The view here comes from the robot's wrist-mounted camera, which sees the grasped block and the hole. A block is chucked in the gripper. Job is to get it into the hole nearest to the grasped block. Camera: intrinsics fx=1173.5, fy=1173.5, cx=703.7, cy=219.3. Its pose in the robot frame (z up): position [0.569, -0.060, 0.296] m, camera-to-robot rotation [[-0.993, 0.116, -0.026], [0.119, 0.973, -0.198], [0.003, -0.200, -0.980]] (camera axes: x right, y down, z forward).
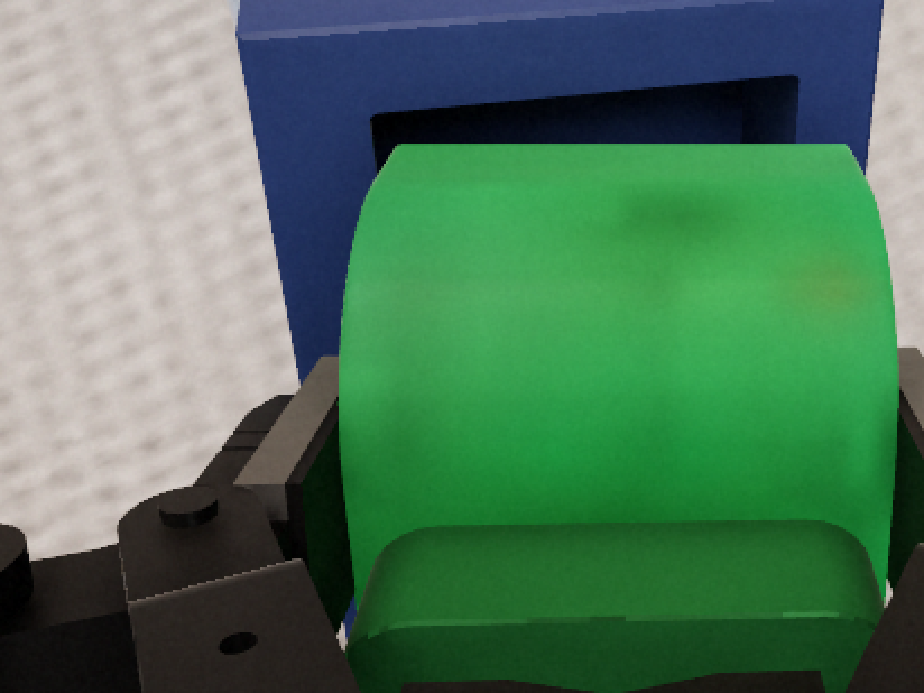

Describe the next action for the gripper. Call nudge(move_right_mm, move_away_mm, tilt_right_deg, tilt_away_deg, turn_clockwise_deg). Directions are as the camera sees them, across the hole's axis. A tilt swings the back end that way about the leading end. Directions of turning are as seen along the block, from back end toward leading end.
nudge(0.1, 0.3, 10, 13, -1)
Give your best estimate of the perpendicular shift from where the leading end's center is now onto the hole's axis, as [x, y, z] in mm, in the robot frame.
[-0.1, 0.2, -0.2]
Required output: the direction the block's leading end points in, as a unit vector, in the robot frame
[-0.01, -0.54, -0.84]
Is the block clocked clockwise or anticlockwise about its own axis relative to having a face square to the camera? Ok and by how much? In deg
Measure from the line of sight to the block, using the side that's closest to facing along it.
Anticlockwise, 1°
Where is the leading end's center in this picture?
[626, 348]
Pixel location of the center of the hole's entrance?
[599, 277]
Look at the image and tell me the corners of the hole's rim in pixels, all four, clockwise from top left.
[368, 114], [800, 74], [777, 404], [413, 465]
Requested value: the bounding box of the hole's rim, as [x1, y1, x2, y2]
[368, 74, 800, 465]
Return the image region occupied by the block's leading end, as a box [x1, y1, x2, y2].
[393, 143, 850, 531]
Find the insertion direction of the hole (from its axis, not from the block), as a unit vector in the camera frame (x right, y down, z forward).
[-0.28, -0.48, 0.83]
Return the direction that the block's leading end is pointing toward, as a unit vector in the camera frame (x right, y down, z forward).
[-0.05, -0.36, 0.93]
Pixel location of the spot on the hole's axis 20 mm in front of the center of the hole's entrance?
[627, 349]
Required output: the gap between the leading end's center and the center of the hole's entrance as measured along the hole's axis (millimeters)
20 mm
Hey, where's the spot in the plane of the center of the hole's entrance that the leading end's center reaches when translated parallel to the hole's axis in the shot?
[597, 276]
